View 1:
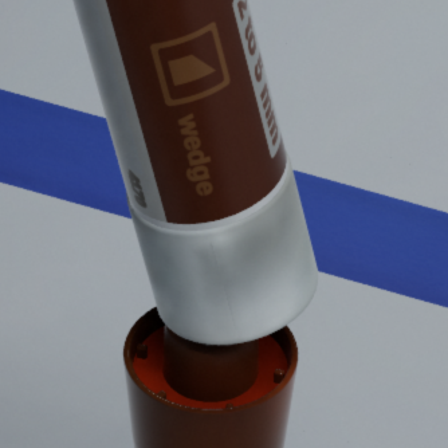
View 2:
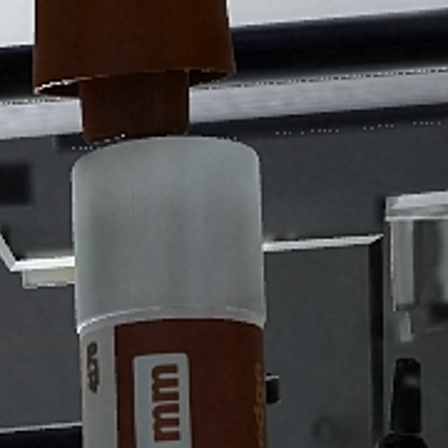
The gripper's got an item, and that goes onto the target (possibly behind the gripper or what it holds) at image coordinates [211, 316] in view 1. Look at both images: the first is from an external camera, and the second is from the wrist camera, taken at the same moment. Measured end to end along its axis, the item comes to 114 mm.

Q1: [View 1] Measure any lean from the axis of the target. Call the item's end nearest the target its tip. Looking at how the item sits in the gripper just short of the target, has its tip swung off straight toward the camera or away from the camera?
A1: Its tip has swung 3° toward the camera.

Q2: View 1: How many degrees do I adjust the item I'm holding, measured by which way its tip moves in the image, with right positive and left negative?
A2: -13°

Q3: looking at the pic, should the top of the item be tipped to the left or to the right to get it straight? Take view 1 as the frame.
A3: right

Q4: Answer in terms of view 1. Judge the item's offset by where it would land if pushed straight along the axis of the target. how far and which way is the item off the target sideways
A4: 2.8 mm right

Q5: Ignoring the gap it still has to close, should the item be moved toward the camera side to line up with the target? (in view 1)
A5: Yes
